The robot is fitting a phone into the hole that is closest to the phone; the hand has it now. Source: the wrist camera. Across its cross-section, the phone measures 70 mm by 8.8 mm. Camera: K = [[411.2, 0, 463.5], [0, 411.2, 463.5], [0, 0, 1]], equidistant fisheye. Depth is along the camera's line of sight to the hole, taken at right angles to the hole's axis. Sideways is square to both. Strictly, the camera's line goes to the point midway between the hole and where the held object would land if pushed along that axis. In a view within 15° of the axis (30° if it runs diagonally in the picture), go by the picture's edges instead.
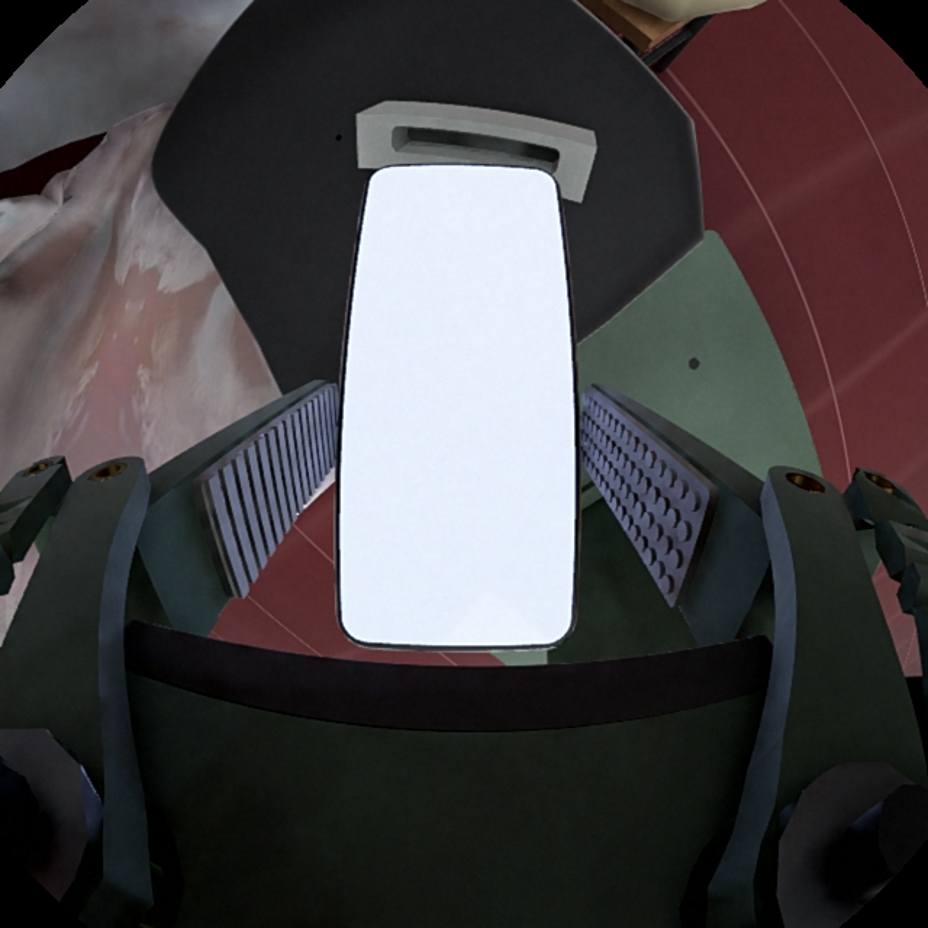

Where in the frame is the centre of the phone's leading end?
(462, 168)
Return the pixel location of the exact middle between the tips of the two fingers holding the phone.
(459, 413)
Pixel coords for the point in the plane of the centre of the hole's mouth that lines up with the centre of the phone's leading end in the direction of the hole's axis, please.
(480, 147)
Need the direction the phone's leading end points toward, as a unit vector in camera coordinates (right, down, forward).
[0.01, -1.00, 0.07]
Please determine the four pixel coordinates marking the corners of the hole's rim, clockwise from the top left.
(391, 125), (561, 149), (555, 176), (391, 151)
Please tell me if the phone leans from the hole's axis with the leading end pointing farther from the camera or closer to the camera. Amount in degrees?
Closer, 16°
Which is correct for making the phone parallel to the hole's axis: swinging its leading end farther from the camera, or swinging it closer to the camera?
Farther
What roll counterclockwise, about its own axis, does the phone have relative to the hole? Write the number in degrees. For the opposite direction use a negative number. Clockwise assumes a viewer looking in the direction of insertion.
+1
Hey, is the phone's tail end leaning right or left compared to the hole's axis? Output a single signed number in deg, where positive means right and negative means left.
+24
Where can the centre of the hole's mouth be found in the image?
(473, 146)
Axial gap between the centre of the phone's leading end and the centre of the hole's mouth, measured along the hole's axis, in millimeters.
33.0 mm
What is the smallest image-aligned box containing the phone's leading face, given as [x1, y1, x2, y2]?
[381, 161, 544, 178]
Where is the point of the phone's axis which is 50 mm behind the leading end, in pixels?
(460, 277)
